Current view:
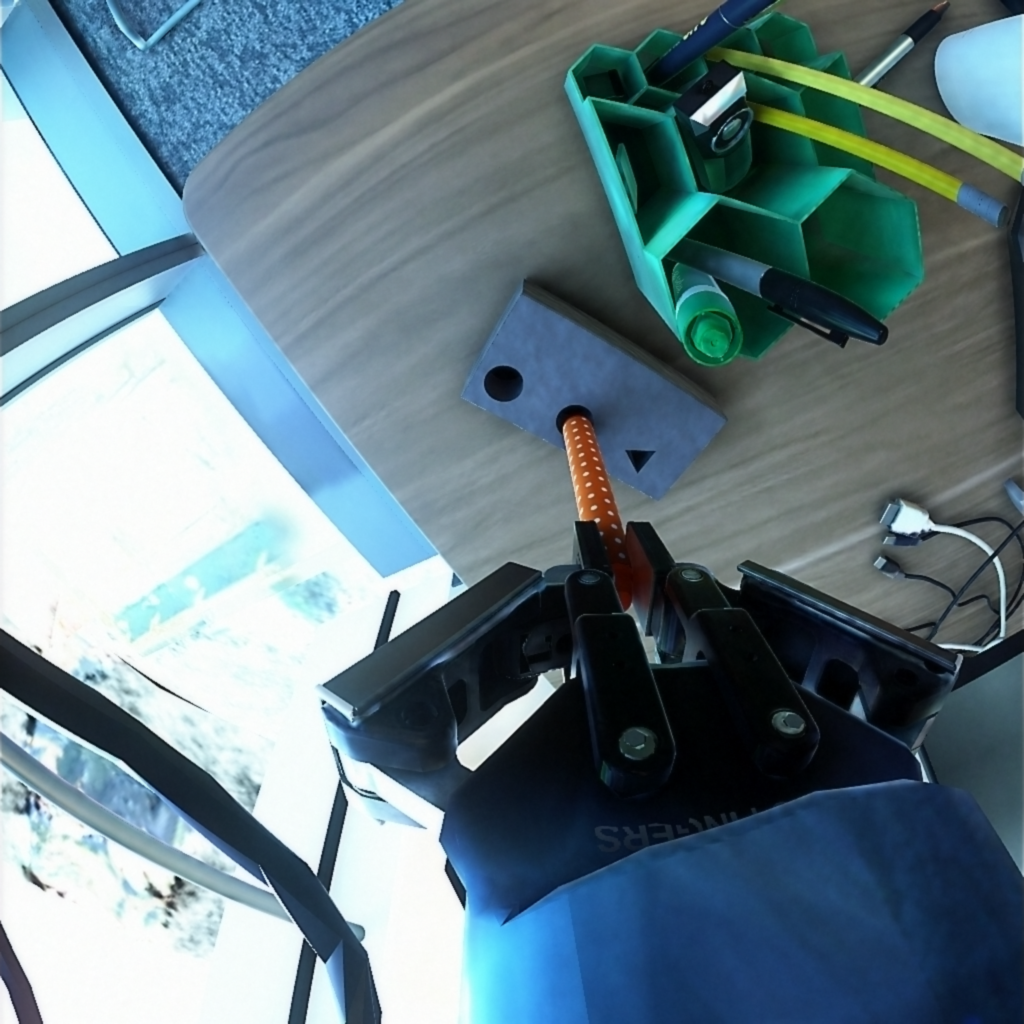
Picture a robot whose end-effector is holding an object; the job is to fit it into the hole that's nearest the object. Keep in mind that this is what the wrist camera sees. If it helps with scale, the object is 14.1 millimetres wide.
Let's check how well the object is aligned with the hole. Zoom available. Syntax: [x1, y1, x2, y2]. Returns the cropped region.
[540, 380, 660, 500]
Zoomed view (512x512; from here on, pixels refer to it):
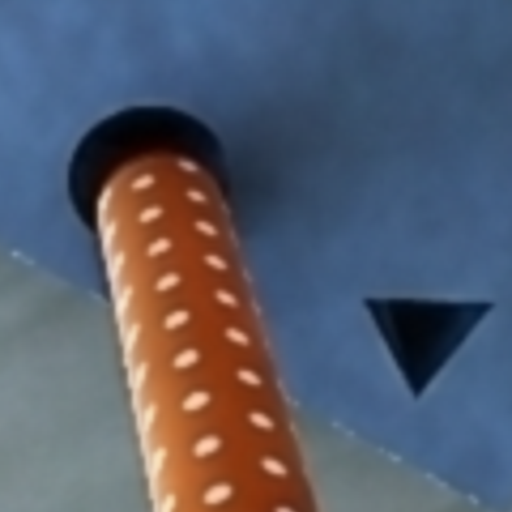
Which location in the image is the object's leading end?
(158, 204)
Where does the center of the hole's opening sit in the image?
(149, 179)
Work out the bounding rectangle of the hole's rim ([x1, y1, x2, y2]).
[68, 106, 229, 250]
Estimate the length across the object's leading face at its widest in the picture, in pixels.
124 px
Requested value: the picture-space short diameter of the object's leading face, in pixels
110 px
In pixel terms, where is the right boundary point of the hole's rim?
(230, 169)
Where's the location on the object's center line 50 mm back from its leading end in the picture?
(218, 442)
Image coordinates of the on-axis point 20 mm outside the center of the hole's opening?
(161, 267)
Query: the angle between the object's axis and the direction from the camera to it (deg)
27 degrees
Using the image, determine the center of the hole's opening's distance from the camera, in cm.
25.4 cm
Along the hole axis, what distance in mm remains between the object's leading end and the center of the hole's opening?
1.0 mm
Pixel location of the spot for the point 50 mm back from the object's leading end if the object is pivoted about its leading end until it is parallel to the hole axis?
(192, 455)
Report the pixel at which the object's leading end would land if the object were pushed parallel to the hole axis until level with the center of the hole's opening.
(158, 200)
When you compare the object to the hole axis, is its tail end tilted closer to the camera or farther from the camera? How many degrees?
closer, 1 degree
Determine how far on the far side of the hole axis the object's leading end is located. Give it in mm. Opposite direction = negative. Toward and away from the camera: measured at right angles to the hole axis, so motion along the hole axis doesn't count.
+2.8
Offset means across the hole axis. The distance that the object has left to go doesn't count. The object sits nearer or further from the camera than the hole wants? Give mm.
Further, 2.8 mm.
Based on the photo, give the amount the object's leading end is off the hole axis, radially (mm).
2.9 mm
